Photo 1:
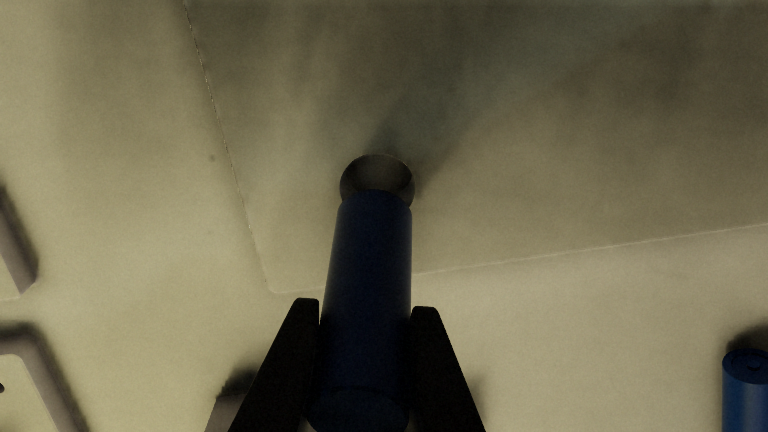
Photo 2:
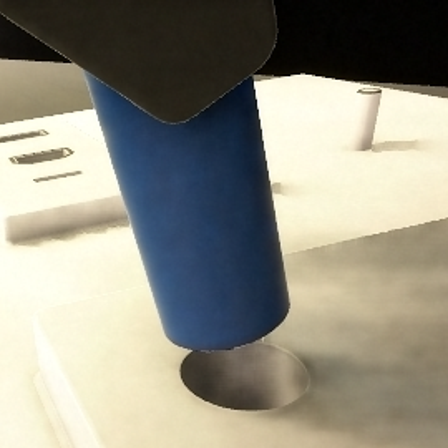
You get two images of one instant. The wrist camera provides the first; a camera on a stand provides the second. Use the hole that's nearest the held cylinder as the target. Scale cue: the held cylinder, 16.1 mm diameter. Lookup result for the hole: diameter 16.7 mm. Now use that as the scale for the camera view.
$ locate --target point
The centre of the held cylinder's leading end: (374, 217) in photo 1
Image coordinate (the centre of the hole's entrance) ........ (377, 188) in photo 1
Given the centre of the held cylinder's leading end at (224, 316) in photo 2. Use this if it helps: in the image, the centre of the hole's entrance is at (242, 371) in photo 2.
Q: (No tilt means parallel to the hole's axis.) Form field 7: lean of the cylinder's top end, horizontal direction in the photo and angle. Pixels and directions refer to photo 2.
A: Left, 14°
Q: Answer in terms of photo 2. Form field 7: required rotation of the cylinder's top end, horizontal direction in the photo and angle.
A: Right, 14°
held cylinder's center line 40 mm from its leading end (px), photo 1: (361, 371)
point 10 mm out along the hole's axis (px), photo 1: (376, 207)
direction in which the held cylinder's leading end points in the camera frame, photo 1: [0.04, -0.63, 0.77]
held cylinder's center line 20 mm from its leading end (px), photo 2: (189, 170)
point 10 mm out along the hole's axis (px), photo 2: (248, 308)
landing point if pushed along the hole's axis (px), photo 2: (220, 372)
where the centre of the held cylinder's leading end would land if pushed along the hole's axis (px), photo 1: (375, 200)
